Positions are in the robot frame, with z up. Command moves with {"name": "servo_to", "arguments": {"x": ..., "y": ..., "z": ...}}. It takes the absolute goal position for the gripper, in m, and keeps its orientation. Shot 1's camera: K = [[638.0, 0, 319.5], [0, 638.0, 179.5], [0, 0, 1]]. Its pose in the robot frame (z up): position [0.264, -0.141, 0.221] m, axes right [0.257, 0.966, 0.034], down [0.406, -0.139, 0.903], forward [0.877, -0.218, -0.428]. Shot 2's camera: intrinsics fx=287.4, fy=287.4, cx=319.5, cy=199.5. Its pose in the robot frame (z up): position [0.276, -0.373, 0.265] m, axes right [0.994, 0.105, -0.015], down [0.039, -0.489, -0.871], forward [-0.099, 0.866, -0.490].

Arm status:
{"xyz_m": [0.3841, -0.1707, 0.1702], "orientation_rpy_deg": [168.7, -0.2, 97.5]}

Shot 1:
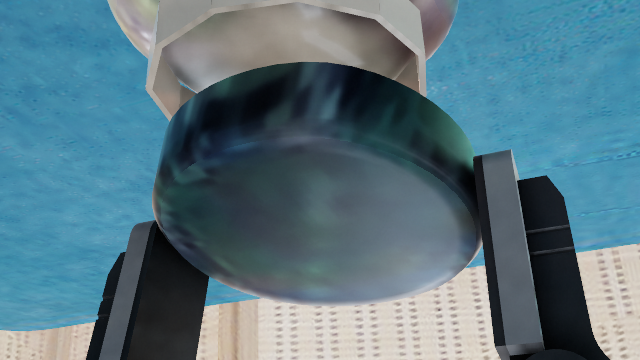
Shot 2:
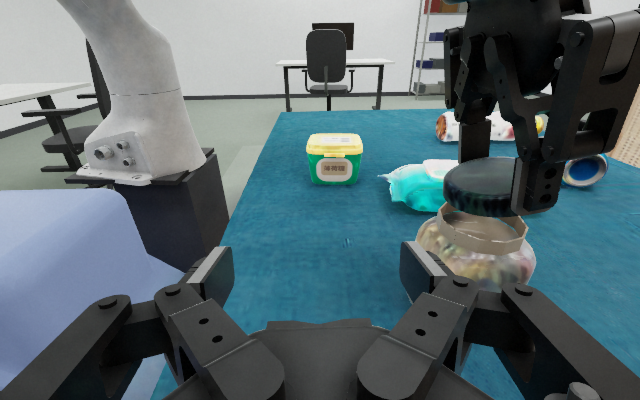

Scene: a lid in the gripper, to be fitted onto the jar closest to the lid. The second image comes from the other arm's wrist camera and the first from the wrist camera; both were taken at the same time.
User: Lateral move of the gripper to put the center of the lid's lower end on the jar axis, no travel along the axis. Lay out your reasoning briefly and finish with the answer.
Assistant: Now at [0.3841, -0.1707, 0.1702]
Move by [-0.0046, -0.0056, 0.0000]
x: 0.3841 - 0.0046 = 0.3795
y: -0.1707 - 0.0056 = -0.1763
z: 0.1702 + 0.0000 = 0.1702
=> {"name": "servo_to", "arguments": {"x": 0.3795, "y": -0.1763, "z": 0.1702}}
